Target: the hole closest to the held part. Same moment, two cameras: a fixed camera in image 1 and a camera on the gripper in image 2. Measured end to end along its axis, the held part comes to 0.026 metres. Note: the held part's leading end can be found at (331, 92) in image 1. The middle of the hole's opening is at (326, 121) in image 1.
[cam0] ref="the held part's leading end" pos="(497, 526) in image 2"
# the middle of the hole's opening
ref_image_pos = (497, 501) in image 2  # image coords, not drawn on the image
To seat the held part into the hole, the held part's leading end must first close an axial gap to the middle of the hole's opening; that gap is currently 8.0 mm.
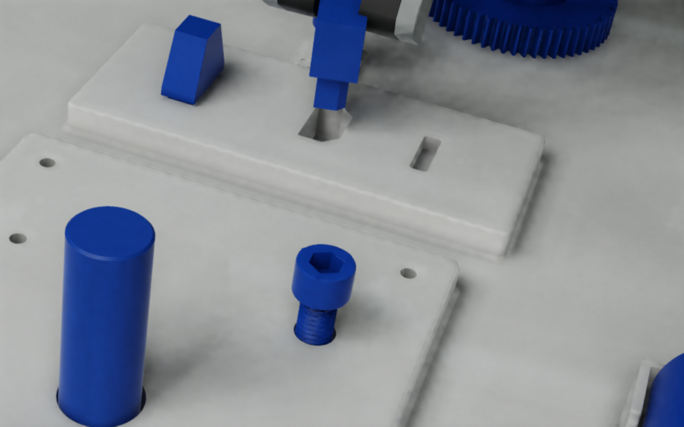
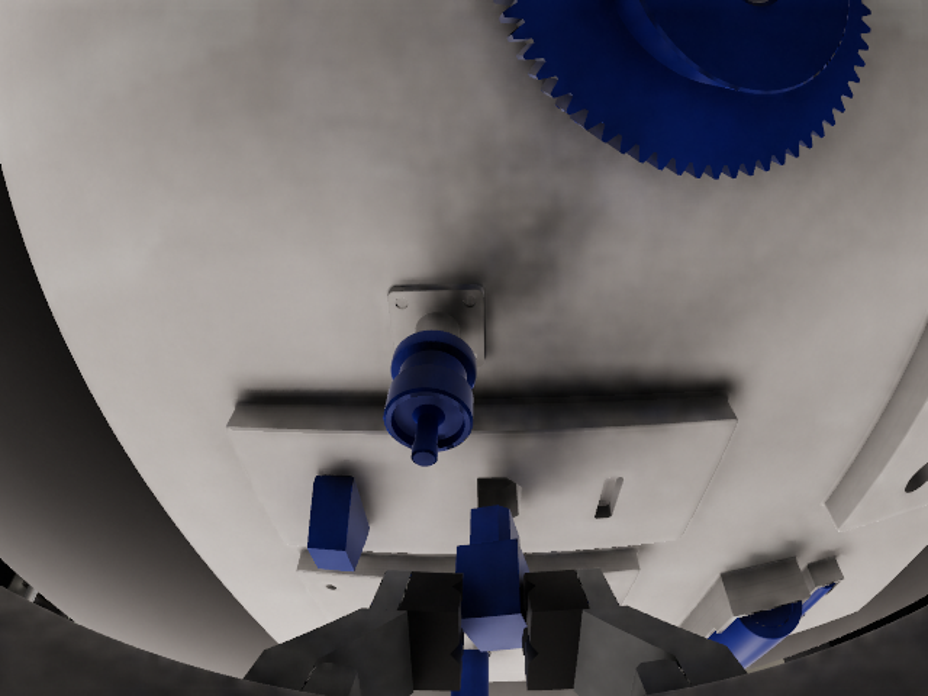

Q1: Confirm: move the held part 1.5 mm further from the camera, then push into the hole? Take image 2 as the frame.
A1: Yes. It's already straight, so go ahead.
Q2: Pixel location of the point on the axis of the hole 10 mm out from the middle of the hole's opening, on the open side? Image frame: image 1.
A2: (331, 88)
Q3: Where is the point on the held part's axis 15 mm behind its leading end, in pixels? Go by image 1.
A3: (338, 42)
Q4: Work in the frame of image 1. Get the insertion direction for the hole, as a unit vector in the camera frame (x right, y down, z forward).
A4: [-0.14, 0.80, 0.58]
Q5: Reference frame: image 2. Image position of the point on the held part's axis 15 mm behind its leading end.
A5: (498, 585)
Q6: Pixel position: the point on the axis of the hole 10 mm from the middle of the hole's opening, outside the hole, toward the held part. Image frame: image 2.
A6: (498, 536)
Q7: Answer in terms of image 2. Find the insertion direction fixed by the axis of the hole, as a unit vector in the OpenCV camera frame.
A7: [0.02, -0.57, 0.82]
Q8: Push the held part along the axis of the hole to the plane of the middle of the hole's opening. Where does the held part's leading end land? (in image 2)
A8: (496, 498)
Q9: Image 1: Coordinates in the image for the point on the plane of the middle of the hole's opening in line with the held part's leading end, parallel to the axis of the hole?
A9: (327, 118)
